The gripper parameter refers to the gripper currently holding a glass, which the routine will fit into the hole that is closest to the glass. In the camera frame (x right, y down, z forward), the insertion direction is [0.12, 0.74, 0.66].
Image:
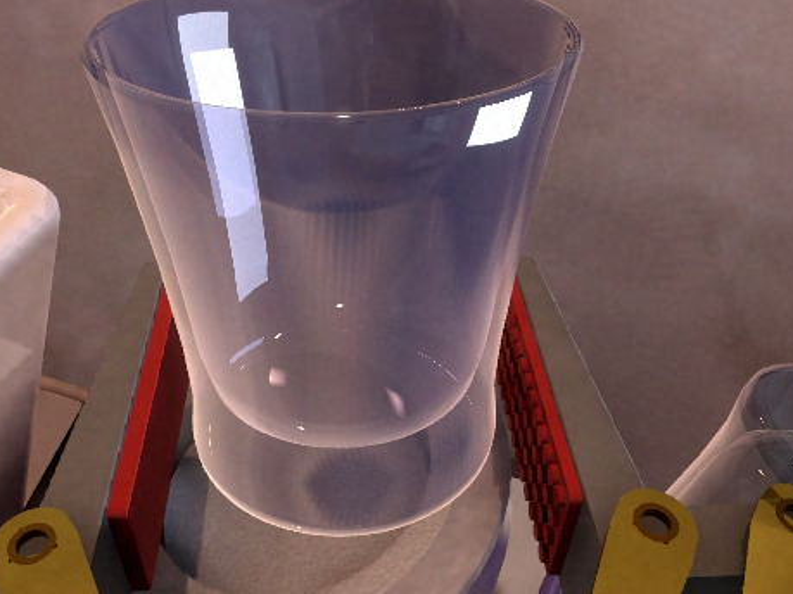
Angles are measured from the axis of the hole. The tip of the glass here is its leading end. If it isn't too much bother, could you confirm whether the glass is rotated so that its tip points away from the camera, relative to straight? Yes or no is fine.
No

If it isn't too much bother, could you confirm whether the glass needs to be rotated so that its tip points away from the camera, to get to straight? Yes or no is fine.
Yes

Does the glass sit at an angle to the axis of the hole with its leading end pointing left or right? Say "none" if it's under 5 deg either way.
Left
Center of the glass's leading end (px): (344, 418)
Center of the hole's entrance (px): (288, 459)
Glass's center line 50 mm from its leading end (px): (340, 214)
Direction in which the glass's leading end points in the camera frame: [0.00, 0.84, 0.54]
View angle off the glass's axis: 46 deg
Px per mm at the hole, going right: 4.5
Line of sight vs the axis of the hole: 37 deg
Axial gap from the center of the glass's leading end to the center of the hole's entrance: 12.6 mm
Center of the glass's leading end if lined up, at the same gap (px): (277, 425)
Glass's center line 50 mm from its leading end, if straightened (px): (301, 239)
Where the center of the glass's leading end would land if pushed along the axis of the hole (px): (353, 453)
